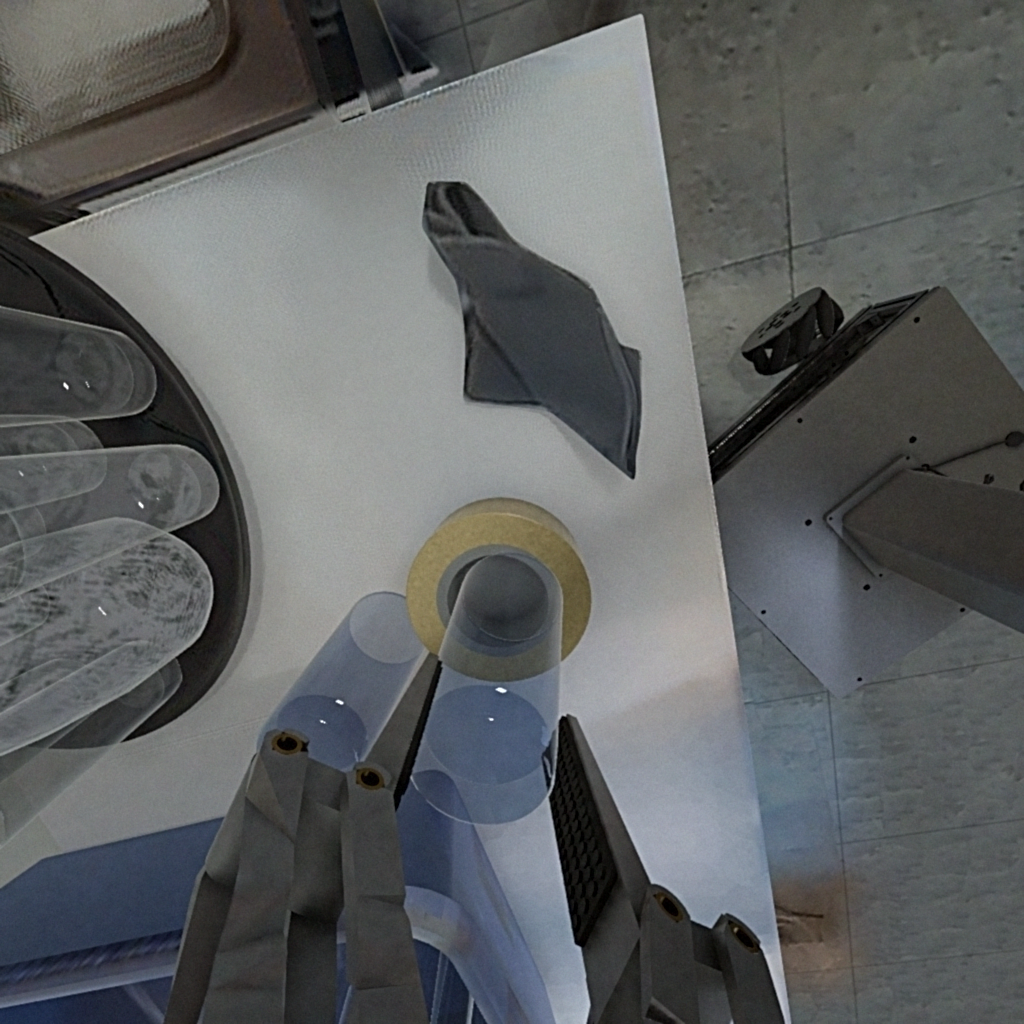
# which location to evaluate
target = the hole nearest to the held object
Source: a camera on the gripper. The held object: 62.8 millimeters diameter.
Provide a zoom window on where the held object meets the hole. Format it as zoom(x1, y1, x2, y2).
zoom(330, 460, 750, 880)
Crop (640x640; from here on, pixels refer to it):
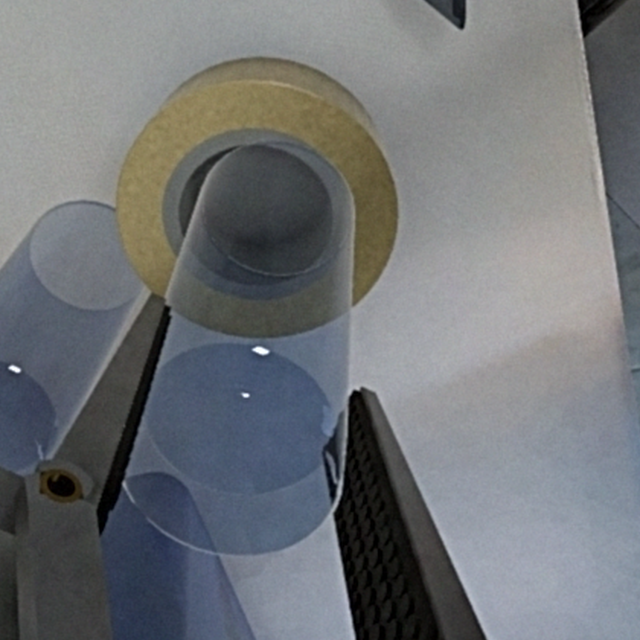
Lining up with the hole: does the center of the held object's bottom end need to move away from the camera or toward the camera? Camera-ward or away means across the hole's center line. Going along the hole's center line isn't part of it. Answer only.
Away
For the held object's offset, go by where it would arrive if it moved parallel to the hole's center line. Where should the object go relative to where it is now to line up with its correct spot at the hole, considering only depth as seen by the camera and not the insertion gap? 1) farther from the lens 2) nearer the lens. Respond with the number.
1
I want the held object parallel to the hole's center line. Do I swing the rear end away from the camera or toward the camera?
Toward
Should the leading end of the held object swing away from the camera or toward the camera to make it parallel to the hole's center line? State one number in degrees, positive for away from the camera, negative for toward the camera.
4
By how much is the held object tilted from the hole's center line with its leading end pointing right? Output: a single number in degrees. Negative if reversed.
2
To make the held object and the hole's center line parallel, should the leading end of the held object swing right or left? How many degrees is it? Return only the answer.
2° left
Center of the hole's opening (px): x=255, y=217
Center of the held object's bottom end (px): x=276, y=210
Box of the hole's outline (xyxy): [178, 145, 332, 285]
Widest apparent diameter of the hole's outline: 155 px
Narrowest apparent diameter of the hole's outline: 140 px
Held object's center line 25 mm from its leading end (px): x=270, y=244
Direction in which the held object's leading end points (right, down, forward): [0.09, -0.32, 0.94]
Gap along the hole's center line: 3.8 mm
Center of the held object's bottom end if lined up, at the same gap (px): x=254, y=221
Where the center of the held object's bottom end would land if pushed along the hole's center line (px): x=277, y=205
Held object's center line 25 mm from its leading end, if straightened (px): x=273, y=241
